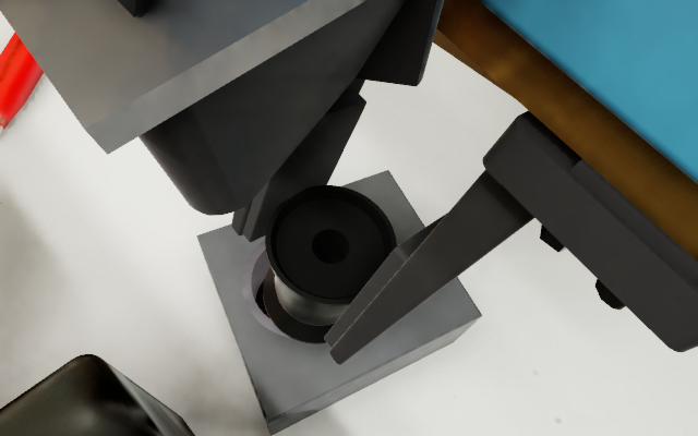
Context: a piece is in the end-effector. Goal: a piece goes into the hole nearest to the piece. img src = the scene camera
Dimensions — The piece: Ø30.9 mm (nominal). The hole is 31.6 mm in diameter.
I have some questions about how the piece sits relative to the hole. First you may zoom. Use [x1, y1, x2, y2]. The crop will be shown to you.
[200, 200, 410, 410]
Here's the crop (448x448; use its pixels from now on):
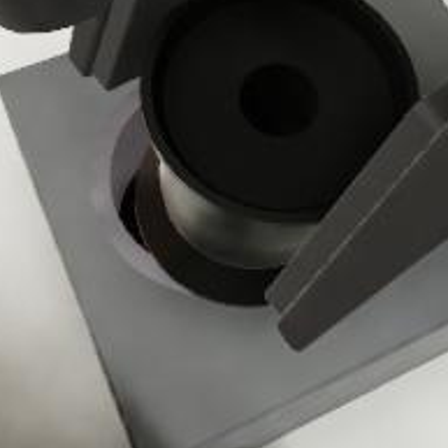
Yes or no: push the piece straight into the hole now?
No. Swing the piece's top 4° left, pivoting on its lower end. Shift the piece 0.44 cm left and 0.56 cm to the far side. Then push it straight in.
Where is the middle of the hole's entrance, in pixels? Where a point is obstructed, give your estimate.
(219, 170)
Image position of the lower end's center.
(247, 196)
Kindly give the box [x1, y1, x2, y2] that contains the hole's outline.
[109, 75, 326, 276]
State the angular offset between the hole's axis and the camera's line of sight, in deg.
23°
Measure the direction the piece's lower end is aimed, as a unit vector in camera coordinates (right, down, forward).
[-0.18, 0.49, 0.85]
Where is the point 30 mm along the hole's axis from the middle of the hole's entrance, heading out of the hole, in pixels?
(226, 70)
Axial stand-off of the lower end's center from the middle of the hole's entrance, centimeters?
0.48 cm
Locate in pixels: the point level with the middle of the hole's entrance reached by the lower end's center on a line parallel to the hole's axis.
(246, 208)
